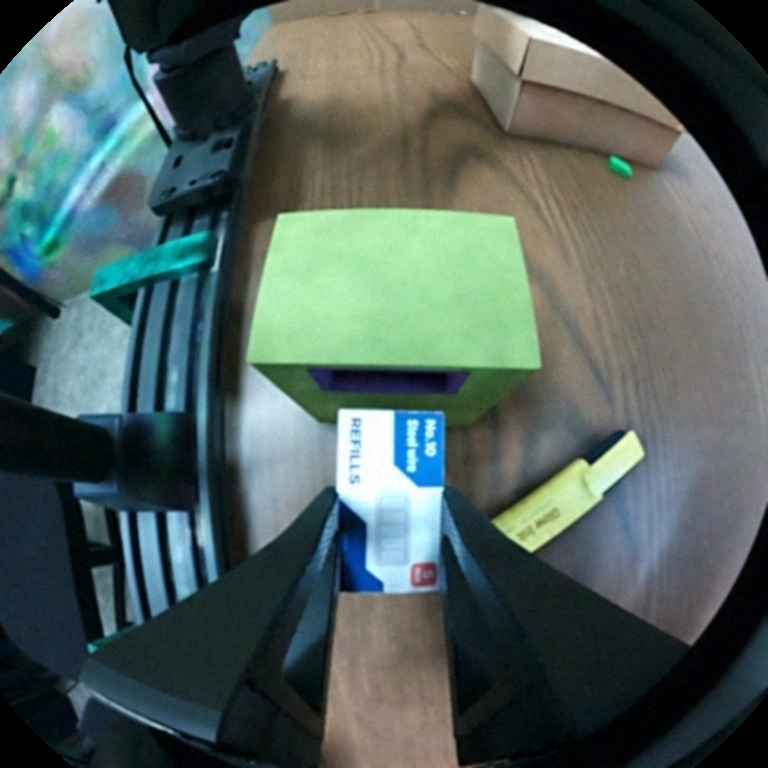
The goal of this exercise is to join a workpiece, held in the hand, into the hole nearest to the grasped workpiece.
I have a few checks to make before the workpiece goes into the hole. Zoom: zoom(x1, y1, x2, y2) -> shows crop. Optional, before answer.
zoom(260, 330, 610, 680)
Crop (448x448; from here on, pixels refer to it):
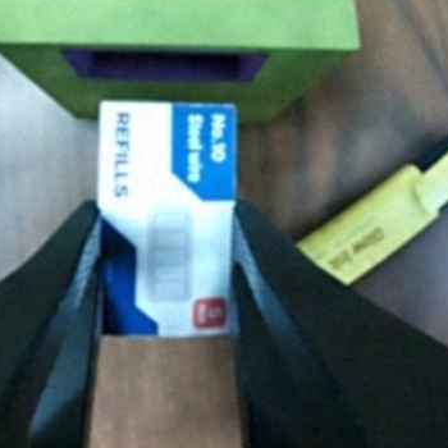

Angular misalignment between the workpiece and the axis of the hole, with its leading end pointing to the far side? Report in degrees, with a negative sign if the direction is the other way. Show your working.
If it were straight, the workpiece would be seen about 79° from end-on
It's seen about 82° from end-on
Its rear end leans 82 - 79 = 3° to the far side, so its leading end points to the near side
Answer: -3

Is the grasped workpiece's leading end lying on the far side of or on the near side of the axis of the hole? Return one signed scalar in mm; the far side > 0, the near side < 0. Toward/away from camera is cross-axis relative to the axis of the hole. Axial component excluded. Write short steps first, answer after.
Leading end at [166, 107], hole at [164, 66]
Gap along the axis ≈ 6.2 mm
Pushed straight in, it lands at [167, 82]
Its miss has a component of 15.2 px to the far side
Scale that way ≈ 1.19 px/mm
Offset = 15.2 / 1.19 = 12.8 mm
Answer: 12.8

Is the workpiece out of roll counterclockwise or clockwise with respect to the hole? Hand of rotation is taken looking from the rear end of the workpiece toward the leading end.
Clockwise

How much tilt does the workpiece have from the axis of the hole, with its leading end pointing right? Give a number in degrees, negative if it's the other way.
-1

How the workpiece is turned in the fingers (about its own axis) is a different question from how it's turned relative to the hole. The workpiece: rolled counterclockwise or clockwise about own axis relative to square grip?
Clockwise

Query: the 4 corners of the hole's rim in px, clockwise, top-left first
[74, 50], [254, 54], [239, 80], [91, 77]

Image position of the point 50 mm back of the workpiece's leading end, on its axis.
[163, 315]

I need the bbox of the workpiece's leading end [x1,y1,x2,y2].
[101, 101, 235, 112]

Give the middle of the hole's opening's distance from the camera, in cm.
9.2 cm

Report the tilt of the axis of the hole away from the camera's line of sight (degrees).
73°

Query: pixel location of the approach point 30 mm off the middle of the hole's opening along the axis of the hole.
[160, 211]

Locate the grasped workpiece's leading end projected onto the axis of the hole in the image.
[164, 95]

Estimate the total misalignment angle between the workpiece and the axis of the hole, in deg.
3°
